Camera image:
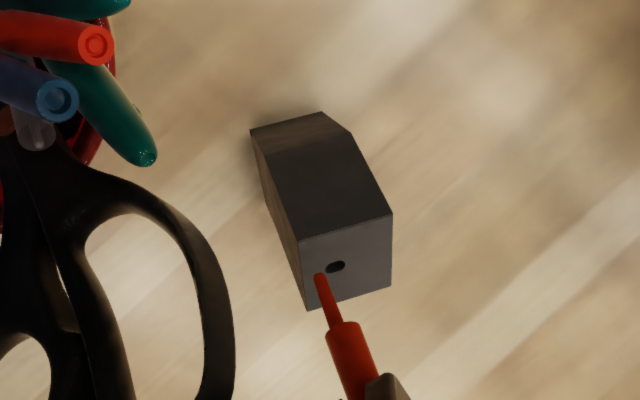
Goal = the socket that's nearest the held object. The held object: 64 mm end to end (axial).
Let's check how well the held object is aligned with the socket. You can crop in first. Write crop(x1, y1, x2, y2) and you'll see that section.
crop(200, 190, 380, 370)
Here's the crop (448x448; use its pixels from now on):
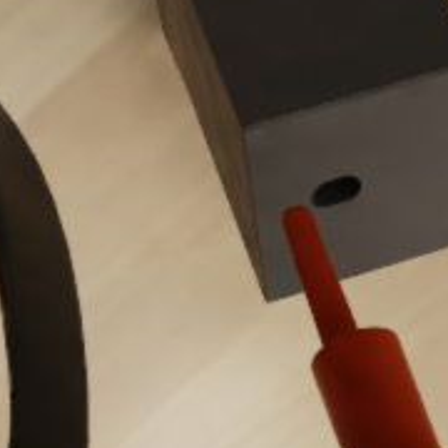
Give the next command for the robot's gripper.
Move the held object 5 mm to the right and 9 mm away from the viewer. Then guide it straight in.
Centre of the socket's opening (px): (336, 191)
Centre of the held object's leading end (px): (293, 210)
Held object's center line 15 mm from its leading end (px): (333, 318)
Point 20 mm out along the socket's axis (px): (393, 327)
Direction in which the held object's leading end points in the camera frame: [-0.29, -0.71, 0.65]
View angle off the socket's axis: 55°
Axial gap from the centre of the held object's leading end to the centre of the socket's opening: 7 mm
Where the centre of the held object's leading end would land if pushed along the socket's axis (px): (276, 166)
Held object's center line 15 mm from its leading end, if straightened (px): (336, 317)
